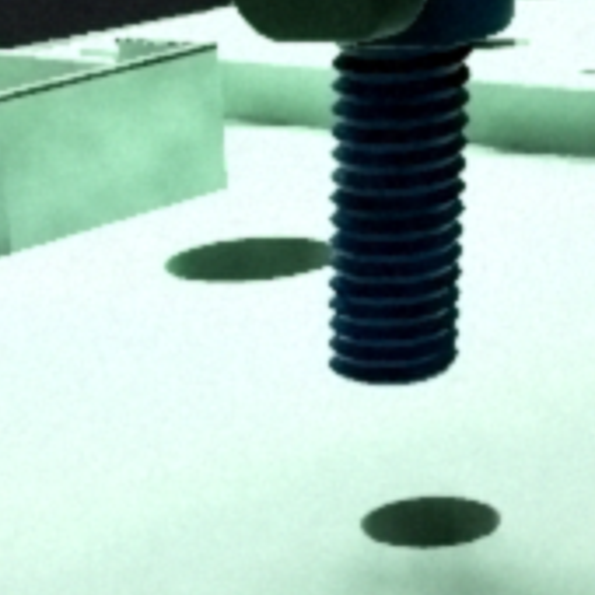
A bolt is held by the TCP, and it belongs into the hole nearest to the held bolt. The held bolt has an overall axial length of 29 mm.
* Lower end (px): (392, 365)
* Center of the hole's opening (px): (430, 520)
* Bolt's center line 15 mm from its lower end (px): (399, 121)
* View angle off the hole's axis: 69.0 deg
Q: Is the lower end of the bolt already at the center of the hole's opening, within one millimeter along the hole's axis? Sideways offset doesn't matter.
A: No
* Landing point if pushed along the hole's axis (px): (398, 514)
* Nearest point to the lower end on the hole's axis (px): (426, 369)
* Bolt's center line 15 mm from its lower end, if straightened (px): (384, 118)
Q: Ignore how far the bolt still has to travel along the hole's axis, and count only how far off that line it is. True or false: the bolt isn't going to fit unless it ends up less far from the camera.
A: True
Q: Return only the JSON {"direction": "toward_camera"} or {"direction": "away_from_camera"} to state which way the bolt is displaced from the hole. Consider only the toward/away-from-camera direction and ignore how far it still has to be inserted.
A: {"direction": "away_from_camera"}
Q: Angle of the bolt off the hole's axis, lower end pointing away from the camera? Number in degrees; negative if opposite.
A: 3.4
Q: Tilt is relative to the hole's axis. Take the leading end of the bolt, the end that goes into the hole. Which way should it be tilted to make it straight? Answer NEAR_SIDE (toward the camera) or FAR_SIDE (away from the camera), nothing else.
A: NEAR_SIDE
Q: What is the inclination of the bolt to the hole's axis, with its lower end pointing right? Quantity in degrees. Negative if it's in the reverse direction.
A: -3.5
